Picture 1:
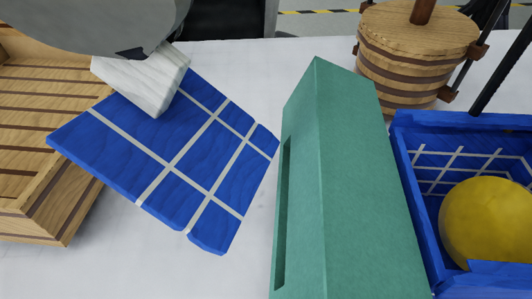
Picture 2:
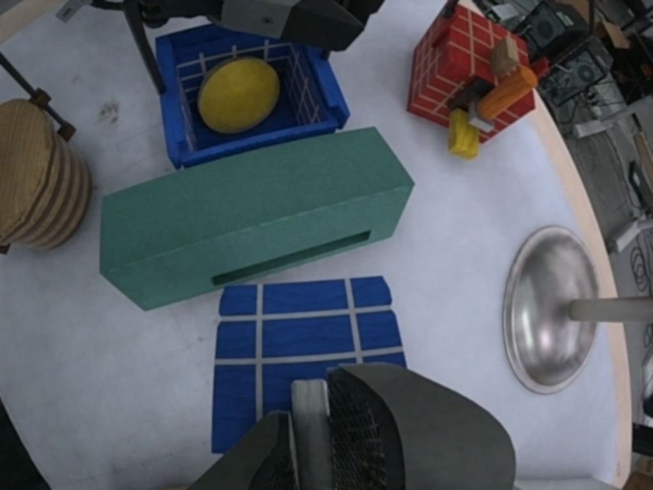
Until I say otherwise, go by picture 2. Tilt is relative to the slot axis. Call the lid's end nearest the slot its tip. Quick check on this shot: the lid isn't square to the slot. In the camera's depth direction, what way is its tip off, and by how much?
Away from the camera, 13°
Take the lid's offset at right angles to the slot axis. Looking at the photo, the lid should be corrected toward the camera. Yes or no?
No
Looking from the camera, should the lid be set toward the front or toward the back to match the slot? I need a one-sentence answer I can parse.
It should be set toward the back.
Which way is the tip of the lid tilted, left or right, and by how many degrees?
Right, 14 degrees
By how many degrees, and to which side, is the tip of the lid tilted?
14° to the right
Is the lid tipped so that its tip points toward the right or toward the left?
Its tip points toward the right.
